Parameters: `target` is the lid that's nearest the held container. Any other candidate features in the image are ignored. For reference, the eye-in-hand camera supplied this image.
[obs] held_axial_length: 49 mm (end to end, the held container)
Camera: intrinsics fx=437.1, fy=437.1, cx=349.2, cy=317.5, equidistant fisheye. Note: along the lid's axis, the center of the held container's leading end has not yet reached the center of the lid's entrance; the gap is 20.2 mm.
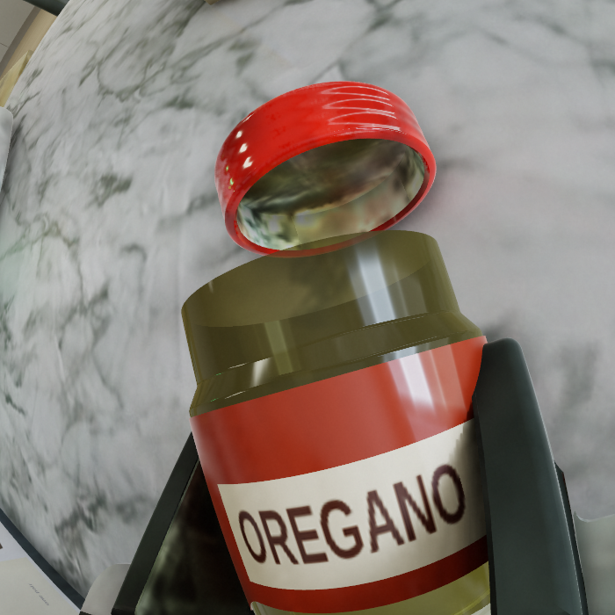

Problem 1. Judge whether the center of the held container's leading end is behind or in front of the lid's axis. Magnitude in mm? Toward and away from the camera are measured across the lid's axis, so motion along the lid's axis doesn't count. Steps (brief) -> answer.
Leading end at [311, 286], lid at [334, 205]
Gap along the axis ≈ 20.2 mm
Pushed straight in, it lands at [280, 182]
Its miss has a component of 39.0 px toward the viewer
Scale that way ≈ 2.86 px/mm
Offset = 39.0 / 2.86 = 13.6 mm
=> In front, 13.6 mm

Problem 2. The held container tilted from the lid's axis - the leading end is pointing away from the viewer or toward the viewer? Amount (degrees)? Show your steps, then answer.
If it were straight, the held container would be seen about 69° from end-on
It's seen about 76° from end-on
Its tail end leans 76 - 69 = 7° away from the viewer, so its leading end points toward the viewer
=> Toward, 7°
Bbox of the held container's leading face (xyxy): [181, 228, 437, 326]
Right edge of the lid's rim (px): [429, 177]
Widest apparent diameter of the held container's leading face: 266 px
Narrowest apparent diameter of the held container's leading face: 70 px
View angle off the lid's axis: 60°
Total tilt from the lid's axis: 7°
